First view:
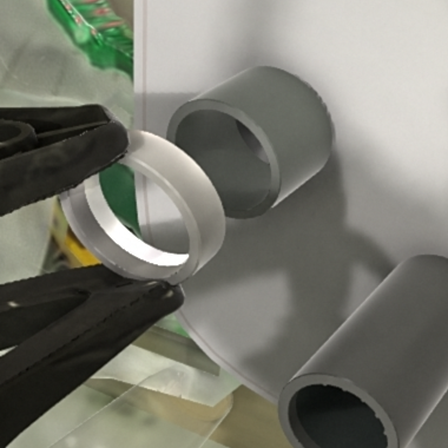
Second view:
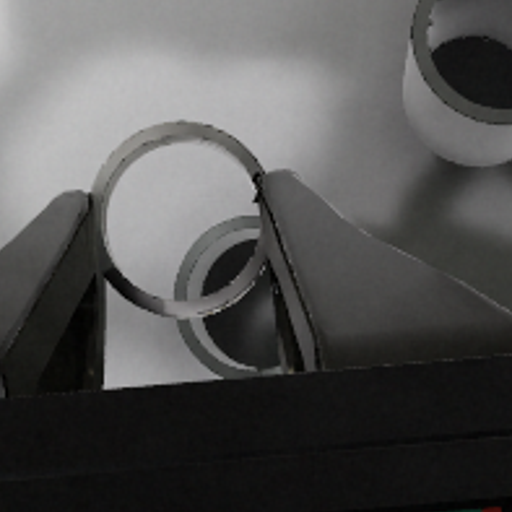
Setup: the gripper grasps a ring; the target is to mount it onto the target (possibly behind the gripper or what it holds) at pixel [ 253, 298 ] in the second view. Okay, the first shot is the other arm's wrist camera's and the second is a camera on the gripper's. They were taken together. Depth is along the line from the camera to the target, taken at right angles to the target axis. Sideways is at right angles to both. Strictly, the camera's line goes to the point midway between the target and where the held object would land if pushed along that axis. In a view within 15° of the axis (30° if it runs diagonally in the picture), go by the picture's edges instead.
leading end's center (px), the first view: x=157, y=199
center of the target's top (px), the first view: x=222, y=161
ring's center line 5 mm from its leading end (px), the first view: x=139, y=213
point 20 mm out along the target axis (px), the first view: x=161, y=201
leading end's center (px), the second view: x=183, y=221
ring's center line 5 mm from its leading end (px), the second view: x=181, y=218
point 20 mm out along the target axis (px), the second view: x=243, y=293
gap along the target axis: 32.0 mm
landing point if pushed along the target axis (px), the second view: x=206, y=238
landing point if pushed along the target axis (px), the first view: x=258, y=132
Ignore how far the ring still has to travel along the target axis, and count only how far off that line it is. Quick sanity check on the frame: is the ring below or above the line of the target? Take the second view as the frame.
Above
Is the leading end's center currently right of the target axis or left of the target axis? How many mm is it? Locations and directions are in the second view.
left, 7.5 mm
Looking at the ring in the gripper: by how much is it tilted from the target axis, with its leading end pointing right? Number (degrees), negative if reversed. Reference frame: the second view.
-4
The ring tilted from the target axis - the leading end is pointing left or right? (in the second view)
left
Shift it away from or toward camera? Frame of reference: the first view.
Away
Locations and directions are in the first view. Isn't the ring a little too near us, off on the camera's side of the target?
Yes
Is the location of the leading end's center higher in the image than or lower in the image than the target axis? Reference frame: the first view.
higher
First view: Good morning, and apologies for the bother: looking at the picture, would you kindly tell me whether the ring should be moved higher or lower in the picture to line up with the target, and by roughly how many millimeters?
Lower, by 0.8 mm
